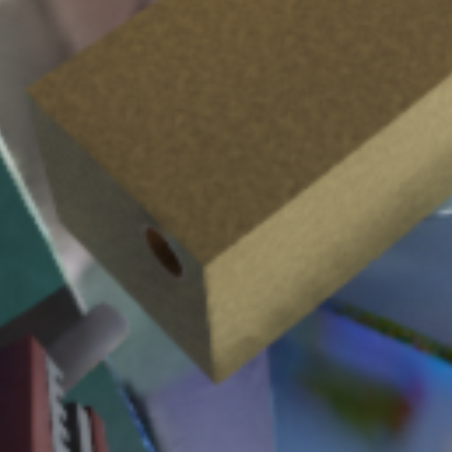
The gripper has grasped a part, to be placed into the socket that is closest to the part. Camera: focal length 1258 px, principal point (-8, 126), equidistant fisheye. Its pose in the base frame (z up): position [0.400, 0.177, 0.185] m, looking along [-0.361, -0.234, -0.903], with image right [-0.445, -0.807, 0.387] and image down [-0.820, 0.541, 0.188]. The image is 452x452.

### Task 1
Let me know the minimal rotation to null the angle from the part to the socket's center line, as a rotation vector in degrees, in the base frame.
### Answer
[2, 0, -9]
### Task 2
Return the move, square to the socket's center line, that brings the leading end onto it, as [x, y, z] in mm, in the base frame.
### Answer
[4.6, 0.0, 1.4]
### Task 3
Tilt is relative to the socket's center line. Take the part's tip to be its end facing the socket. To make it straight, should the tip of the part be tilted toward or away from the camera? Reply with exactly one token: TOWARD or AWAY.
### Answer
AWAY
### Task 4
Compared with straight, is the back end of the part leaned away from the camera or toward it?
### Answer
Away from the camera
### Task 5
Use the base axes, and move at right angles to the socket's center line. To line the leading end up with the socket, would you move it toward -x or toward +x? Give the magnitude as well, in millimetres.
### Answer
4.6 mm +x
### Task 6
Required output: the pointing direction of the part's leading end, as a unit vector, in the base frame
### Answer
[0.16, -0.99, 0.04]
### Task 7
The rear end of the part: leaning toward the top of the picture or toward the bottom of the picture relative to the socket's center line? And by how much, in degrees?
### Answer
6.4° down
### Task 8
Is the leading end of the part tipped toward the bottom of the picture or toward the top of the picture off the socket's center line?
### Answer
up
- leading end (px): (120, 312)
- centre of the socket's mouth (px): (163, 252)
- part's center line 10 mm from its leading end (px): (68, 360)
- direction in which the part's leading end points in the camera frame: [0.74, -0.66, 0.14]
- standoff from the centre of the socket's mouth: 9.3 mm
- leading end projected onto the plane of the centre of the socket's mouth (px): (171, 275)
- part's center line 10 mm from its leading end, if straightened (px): (64, 353)
